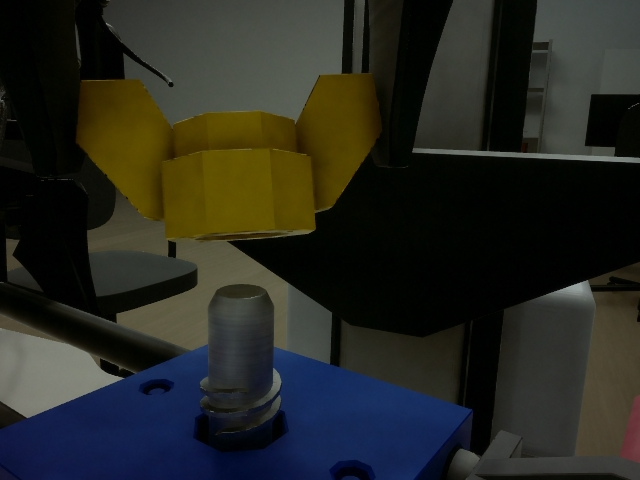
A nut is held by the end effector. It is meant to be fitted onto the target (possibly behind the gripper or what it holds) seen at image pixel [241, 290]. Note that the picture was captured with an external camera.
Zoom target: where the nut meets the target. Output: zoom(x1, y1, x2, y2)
zoom(90, 40, 400, 350)
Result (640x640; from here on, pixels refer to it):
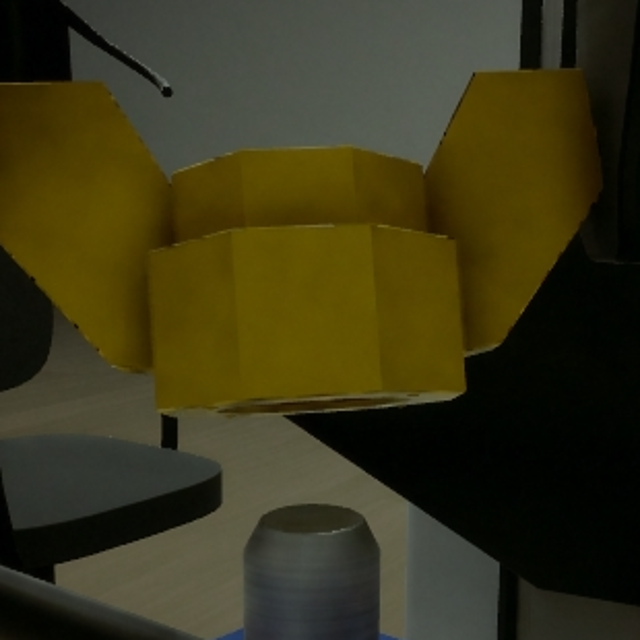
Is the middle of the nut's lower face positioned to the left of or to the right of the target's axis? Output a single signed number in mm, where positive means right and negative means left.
0.2
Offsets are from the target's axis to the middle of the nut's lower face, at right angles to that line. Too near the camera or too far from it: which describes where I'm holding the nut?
Too far from it.
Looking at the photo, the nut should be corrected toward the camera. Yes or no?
Yes
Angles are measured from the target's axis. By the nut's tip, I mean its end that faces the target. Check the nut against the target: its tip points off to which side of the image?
Right
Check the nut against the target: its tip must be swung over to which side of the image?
Left
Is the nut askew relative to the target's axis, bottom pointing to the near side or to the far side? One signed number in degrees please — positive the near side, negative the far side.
14
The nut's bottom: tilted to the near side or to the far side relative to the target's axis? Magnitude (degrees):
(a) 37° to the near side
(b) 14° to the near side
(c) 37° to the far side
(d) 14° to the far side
b
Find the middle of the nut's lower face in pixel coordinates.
x=315, y=408
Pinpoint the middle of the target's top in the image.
x=312, y=517
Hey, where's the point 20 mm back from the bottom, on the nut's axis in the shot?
x=303, y=239
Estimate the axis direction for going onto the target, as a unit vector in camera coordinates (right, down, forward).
[-0.03, 0.98, 0.20]
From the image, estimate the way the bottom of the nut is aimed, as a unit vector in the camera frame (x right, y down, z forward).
[0.07, 1.00, -0.04]
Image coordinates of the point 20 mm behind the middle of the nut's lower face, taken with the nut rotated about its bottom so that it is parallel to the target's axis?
x=315, y=235
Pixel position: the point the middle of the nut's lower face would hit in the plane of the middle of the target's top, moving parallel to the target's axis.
x=314, y=510
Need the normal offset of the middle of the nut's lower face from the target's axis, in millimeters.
2.9
